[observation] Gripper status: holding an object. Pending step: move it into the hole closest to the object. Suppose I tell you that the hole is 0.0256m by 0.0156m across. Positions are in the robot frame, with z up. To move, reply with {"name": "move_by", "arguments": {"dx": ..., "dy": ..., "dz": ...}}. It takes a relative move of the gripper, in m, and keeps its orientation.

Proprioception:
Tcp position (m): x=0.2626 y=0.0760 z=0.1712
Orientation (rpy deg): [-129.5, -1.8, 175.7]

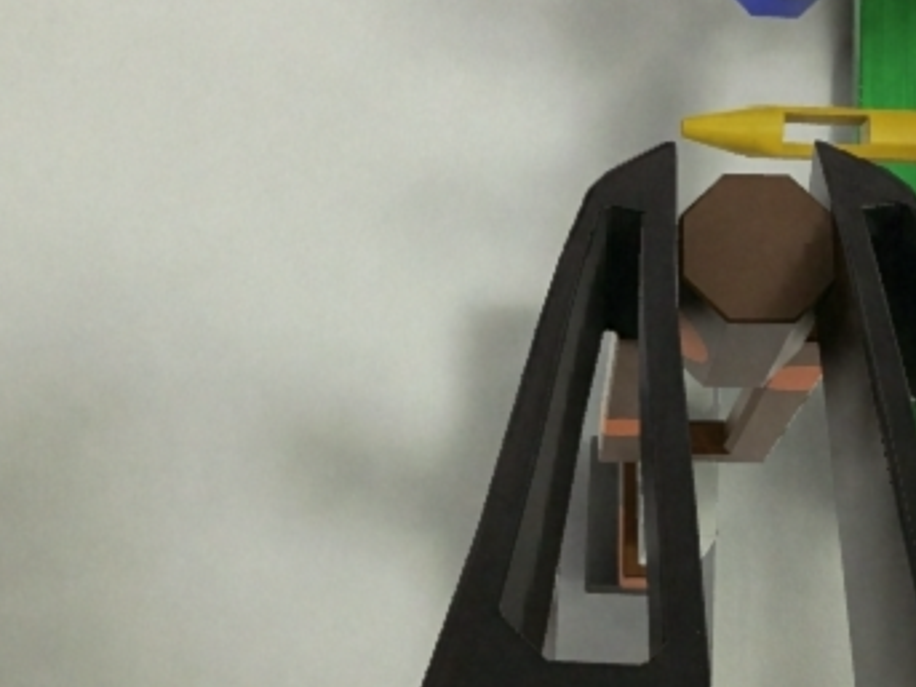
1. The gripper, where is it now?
x=0.2626 y=0.0760 z=0.1712
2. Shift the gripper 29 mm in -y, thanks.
{"name": "move_by", "arguments": {"dx": 0.0000, "dy": -0.0290, "dz": 0.0000}}
